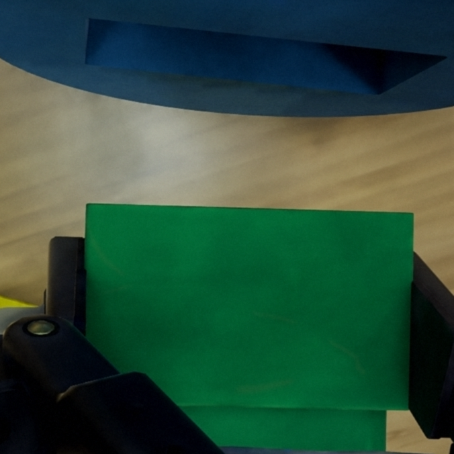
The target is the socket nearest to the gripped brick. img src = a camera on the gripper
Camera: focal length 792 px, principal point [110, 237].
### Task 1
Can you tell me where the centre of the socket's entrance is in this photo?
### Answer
[248, 60]
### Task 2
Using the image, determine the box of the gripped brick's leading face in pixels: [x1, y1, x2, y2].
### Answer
[85, 202, 415, 221]
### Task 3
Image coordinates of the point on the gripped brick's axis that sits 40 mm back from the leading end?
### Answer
[231, 405]
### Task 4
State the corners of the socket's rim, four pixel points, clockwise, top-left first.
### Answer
[85, 17], [449, 56], [378, 95], [84, 64]
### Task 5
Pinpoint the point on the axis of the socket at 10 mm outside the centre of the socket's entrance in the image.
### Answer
[244, 110]
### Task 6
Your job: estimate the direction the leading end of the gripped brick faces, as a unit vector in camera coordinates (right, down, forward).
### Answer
[0.03, -1.00, 0.03]
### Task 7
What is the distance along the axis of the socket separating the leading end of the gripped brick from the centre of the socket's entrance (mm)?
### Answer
29.9 mm
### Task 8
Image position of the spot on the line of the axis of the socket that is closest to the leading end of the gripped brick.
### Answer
[235, 209]
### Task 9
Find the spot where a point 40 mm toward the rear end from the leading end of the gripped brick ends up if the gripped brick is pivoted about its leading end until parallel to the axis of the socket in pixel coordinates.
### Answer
[218, 404]
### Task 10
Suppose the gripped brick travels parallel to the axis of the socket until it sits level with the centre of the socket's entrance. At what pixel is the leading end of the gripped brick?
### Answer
[249, 71]
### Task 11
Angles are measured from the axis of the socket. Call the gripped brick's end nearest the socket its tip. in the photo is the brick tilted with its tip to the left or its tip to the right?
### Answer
left
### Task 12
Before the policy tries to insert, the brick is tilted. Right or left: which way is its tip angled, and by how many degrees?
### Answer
Left, 4 degrees
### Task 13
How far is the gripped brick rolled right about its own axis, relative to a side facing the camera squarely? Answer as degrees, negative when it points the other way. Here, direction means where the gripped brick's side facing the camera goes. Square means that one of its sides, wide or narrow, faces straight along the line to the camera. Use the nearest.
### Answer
11
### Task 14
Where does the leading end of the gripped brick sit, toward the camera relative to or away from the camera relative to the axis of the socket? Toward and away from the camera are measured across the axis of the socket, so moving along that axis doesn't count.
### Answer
Away
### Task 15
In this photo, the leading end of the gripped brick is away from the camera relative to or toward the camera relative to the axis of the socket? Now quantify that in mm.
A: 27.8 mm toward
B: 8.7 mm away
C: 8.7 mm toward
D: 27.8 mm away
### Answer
B
